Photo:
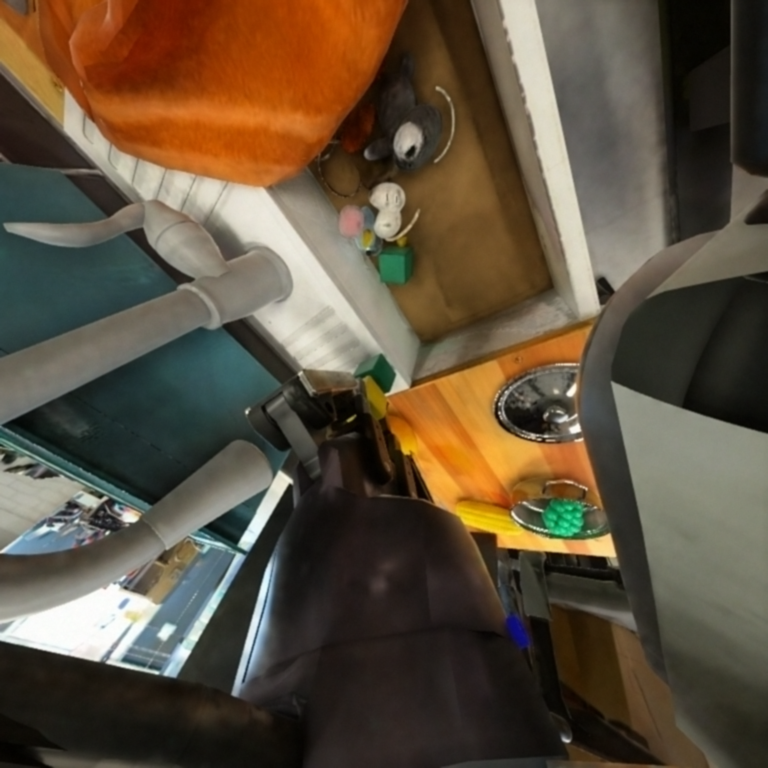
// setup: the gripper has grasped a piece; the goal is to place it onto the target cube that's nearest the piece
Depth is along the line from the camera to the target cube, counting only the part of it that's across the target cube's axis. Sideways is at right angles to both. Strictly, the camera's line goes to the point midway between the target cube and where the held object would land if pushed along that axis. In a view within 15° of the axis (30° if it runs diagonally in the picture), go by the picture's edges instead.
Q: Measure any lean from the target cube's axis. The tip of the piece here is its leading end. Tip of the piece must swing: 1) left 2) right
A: 2

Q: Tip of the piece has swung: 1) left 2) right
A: 1

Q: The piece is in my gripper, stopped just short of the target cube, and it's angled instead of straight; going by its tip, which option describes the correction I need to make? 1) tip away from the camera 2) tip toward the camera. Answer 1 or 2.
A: 2
